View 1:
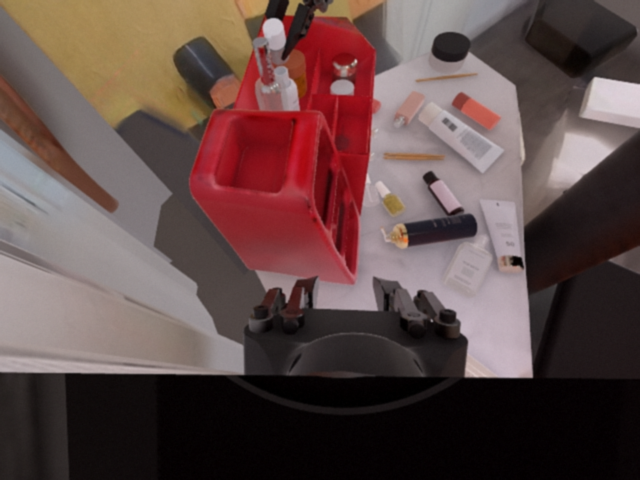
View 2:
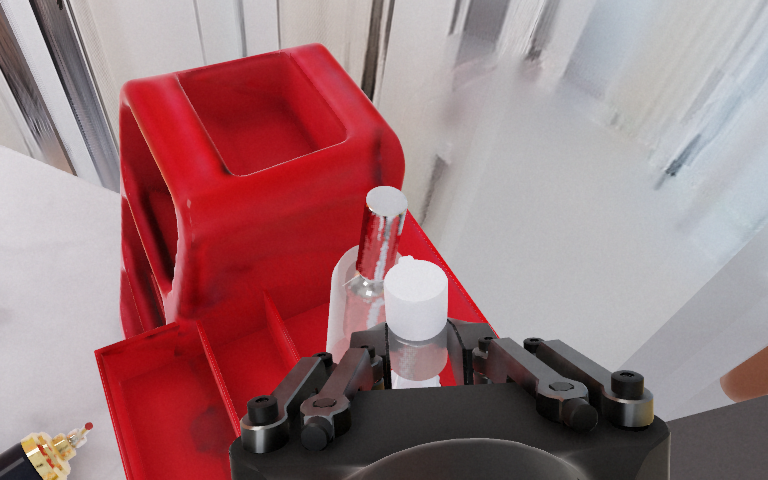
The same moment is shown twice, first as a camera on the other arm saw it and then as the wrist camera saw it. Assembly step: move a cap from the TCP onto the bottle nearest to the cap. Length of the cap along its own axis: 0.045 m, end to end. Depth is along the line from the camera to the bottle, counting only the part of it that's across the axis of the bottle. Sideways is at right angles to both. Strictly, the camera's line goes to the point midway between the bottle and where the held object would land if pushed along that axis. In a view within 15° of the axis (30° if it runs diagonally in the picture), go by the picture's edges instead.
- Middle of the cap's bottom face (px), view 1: x=279, y=56
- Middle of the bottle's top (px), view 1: x=280, y=70
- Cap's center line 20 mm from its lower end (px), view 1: x=276, y=44
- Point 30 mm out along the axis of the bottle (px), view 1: x=276, y=48
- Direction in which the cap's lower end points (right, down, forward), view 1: [0.04, 0.16, 0.99]
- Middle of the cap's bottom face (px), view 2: x=417, y=357
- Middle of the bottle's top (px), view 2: x=418, y=381
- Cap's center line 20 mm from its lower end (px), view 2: x=416, y=325
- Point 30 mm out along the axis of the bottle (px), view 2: x=430, y=350
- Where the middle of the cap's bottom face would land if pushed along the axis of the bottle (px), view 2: x=409, y=379
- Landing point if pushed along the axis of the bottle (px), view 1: x=282, y=72
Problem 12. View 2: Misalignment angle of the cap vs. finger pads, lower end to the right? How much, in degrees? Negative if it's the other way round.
0
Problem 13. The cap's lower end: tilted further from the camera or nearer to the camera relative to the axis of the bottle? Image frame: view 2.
Nearer
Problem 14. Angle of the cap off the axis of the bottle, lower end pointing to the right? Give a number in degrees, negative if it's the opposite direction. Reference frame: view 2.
+14
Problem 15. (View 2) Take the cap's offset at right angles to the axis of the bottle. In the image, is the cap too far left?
Yes
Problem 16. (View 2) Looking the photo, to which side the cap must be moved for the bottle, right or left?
Right
